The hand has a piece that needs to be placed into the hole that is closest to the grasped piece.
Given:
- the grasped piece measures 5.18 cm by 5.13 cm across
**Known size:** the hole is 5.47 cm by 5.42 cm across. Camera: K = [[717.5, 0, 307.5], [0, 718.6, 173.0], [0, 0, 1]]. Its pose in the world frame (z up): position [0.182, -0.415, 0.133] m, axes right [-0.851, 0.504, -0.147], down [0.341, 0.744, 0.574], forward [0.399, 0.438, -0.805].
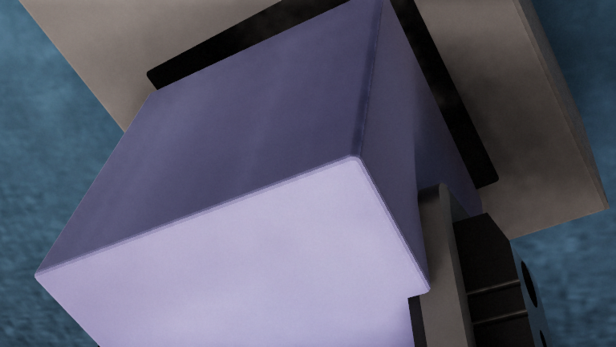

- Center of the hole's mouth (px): (328, 128)
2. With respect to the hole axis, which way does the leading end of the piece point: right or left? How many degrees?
Left, 0.5°
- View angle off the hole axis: 32.5°
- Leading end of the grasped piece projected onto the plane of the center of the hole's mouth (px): (323, 141)
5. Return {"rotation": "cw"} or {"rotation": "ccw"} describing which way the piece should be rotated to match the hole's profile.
{"rotation": "ccw"}
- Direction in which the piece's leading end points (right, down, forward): [0.14, -0.58, 0.80]
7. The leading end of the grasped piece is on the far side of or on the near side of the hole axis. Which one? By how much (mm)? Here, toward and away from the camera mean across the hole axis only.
Far side, 3 mm
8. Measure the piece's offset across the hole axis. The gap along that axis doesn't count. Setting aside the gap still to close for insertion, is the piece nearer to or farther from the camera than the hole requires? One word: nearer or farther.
farther
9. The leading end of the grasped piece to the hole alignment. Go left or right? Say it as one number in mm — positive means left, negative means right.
0
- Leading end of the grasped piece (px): (322, 149)
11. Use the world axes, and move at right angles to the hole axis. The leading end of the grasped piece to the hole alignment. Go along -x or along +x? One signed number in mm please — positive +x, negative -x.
-2
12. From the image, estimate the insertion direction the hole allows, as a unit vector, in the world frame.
[0.00, 0.00, -1.00]
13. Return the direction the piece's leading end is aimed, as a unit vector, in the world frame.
[0.00, -0.01, -1.00]
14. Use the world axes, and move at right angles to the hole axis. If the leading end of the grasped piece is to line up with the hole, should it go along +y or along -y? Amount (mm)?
-y, 2 mm
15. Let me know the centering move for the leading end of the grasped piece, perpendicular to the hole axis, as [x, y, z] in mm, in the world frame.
[-2.4, -2.5, 0.0]
